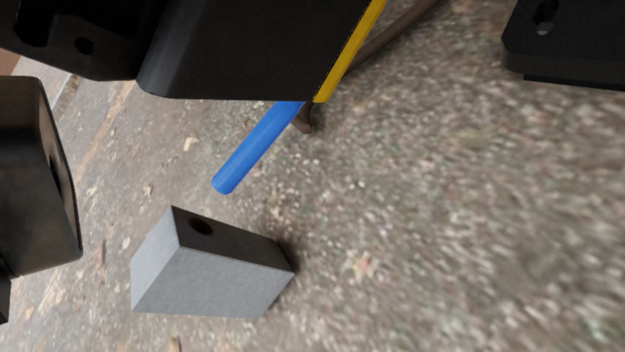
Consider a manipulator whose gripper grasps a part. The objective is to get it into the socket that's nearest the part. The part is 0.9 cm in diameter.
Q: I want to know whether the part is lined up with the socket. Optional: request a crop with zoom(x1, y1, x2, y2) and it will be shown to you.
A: zoom(110, 110, 270, 270)
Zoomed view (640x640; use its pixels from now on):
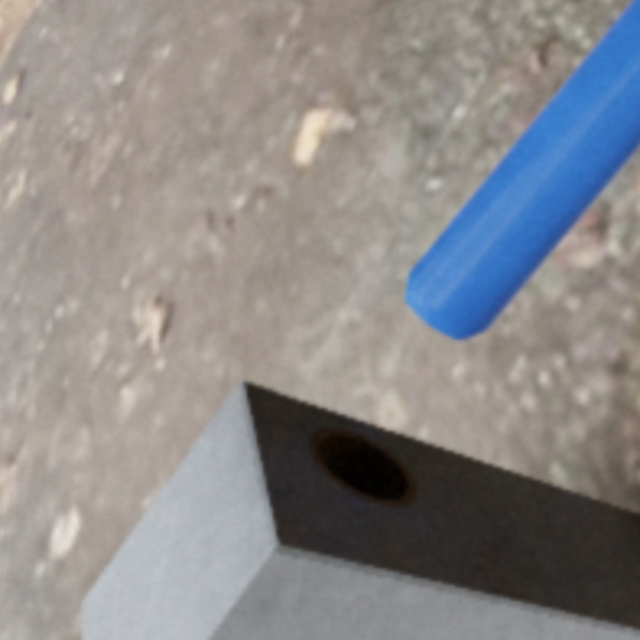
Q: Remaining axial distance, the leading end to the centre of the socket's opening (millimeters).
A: 17.9 mm
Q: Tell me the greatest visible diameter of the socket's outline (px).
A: 101
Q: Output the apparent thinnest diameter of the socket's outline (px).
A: 46
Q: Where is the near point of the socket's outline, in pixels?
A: (350, 487)
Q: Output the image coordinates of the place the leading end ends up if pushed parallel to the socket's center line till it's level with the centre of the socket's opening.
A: (330, 461)
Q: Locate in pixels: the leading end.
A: (436, 317)
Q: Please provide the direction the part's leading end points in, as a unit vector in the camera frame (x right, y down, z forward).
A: [-0.64, 0.76, 0.04]
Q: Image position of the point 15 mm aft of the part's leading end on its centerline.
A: (535, 196)
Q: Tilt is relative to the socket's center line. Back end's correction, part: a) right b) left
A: b
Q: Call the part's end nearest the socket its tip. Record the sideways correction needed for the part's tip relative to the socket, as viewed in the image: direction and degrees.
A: Right, 3.2°
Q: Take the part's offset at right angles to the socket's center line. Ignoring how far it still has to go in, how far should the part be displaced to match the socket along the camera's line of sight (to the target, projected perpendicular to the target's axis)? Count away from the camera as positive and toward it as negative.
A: +2.7 mm
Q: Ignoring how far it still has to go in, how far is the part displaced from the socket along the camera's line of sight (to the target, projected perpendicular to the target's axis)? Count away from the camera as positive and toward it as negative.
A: -2.7 mm
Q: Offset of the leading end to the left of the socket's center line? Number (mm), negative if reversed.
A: 2.9
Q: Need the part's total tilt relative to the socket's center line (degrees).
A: 3.8
